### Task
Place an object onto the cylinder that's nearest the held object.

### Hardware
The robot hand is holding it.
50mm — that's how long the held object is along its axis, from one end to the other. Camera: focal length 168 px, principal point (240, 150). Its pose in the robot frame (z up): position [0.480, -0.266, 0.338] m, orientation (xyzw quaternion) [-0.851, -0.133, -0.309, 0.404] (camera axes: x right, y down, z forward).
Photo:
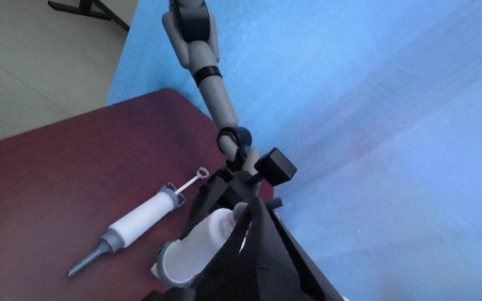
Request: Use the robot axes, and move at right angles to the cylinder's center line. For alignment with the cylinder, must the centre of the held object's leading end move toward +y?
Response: no

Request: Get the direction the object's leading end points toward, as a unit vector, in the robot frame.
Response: [0.08, 0.24, -0.97]

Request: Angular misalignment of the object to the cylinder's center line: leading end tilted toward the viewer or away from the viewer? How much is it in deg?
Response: away, 12°

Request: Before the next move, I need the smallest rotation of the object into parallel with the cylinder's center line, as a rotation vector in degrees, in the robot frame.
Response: [-14, 4, 0]

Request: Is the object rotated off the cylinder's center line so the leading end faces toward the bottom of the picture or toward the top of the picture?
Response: up

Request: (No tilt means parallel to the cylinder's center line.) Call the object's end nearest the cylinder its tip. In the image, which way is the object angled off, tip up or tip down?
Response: Tip up

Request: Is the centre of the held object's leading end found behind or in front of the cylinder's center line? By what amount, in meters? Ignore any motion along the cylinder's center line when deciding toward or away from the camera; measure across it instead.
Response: 0.000 m

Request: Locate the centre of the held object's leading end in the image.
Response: (243, 214)

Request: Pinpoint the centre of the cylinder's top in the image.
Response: (238, 222)

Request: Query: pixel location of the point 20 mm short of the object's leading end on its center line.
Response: (257, 209)

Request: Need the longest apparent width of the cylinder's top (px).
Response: 29 px

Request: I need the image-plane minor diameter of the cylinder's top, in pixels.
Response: 19 px

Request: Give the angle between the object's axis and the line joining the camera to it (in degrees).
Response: 37°

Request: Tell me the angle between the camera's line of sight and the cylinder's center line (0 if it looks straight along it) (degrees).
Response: 46°

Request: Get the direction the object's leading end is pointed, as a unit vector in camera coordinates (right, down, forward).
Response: [-0.56, 0.47, 0.68]

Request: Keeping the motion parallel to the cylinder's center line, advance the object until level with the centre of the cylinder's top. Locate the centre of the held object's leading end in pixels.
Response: (236, 219)

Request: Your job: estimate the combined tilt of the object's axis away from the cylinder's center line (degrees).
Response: 14°
